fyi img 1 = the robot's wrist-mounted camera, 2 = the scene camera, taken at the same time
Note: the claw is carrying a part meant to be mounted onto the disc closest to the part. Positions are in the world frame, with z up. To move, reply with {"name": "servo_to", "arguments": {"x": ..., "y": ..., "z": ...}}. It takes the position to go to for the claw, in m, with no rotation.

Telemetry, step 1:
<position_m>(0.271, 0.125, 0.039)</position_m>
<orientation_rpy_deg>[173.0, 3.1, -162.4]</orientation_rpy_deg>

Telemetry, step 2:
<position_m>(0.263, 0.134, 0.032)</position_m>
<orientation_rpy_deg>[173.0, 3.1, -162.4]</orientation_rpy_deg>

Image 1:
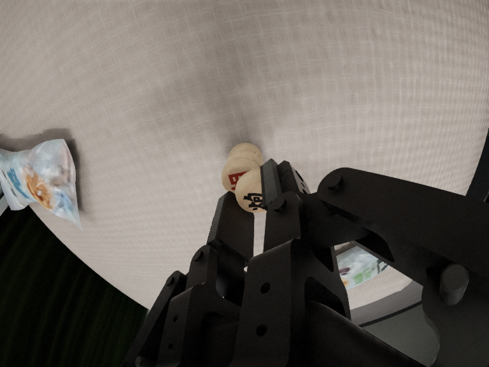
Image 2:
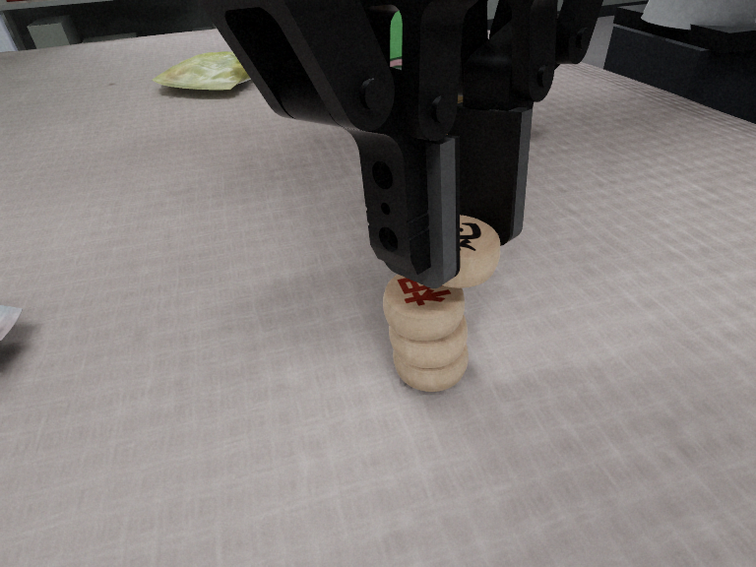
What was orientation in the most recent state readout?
[173.0, 3.1, -162.4]

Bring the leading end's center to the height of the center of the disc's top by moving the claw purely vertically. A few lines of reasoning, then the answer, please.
Now at (0.263, 0.134, 0.032)
Move by (0.000, 0.000, -0.006)
x: 0.263 + 0.000 = 0.263
y: 0.134 + 0.000 = 0.134
z: 0.032 - 0.006 = 0.026
=> {"name": "servo_to", "arguments": {"x": 0.263, "y": 0.134, "z": 0.026}}

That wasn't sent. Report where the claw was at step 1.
(0.271, 0.125, 0.039)
